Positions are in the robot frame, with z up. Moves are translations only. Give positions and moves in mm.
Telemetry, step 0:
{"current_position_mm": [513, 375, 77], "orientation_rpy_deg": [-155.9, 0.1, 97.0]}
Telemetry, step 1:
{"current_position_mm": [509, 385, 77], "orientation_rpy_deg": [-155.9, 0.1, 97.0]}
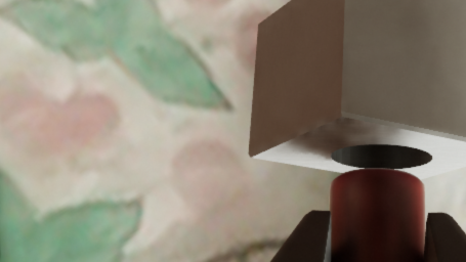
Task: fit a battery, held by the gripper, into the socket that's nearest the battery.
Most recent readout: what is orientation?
[-155.9, 0.1, 97.0]
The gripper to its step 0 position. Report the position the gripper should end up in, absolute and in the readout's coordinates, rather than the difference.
[513, 375, 77]
